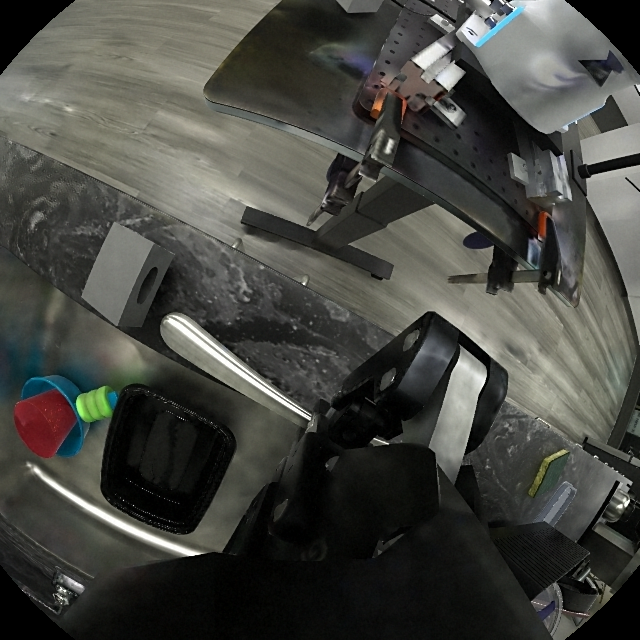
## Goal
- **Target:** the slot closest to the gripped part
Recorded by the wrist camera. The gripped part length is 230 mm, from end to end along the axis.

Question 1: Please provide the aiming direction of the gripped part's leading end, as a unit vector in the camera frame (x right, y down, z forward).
[-0.83, -0.55, -0.06]
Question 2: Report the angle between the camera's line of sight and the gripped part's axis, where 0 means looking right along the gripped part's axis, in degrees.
67
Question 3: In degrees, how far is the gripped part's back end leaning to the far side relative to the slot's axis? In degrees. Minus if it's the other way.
7
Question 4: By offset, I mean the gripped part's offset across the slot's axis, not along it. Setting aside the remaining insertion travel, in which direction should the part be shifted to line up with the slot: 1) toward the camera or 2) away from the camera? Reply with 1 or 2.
1
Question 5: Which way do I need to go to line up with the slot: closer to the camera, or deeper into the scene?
Closer to the camera.
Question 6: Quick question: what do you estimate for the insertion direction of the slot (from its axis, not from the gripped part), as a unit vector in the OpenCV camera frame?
[-0.89, -0.45, 0.03]
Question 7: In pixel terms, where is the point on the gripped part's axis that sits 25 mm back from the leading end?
x=196, y=345
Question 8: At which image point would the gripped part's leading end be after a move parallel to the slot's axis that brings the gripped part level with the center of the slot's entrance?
x=146, y=309
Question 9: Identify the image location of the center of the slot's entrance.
x=147, y=285
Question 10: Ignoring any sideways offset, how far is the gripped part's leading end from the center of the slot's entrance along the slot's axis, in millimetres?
13.0 mm
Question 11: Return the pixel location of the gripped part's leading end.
x=162, y=319
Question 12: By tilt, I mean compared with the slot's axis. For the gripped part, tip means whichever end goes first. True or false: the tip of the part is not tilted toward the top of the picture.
False
